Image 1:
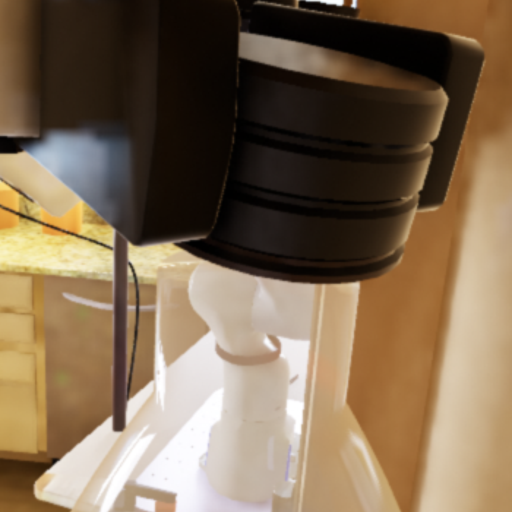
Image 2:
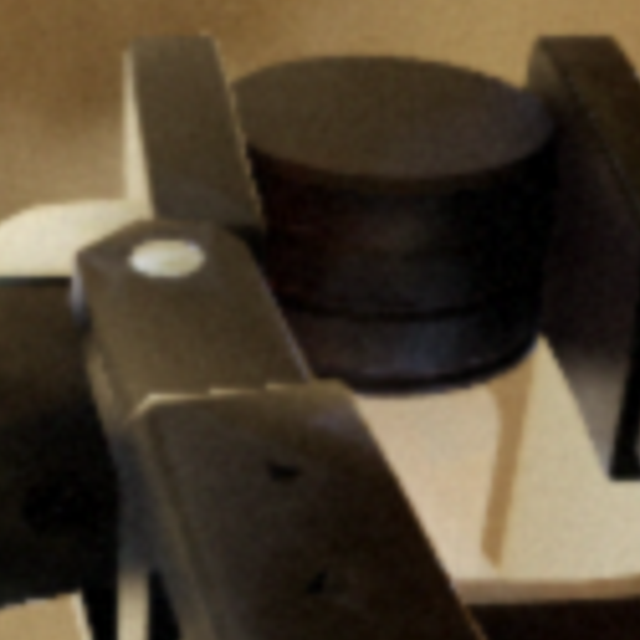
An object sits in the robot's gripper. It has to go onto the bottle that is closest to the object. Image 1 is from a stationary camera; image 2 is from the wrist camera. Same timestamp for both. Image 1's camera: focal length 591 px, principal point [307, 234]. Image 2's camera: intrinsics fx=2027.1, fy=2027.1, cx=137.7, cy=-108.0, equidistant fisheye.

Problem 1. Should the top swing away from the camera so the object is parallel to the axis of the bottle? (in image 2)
No
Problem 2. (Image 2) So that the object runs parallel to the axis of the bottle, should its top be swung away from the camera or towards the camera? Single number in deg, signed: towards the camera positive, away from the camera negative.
10
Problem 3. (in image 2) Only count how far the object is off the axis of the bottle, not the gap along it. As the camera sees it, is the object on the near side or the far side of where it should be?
the far side
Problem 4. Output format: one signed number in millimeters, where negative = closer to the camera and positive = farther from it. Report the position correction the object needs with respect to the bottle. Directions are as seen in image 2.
-4
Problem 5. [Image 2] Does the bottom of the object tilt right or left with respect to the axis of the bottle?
Right
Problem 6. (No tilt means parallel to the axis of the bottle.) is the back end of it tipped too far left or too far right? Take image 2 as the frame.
left
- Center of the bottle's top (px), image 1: [260, 271]
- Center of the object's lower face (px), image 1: [277, 222]
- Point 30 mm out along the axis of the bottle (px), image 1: [279, 18]
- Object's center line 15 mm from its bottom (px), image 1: [302, 93]
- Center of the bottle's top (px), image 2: [355, 412]
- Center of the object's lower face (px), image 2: [370, 316]
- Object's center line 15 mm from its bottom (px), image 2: [381, 155]
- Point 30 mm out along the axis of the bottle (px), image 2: [385, 117]
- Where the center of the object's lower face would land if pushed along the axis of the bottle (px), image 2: [363, 383]
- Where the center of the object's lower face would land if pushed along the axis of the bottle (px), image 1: [272, 282]
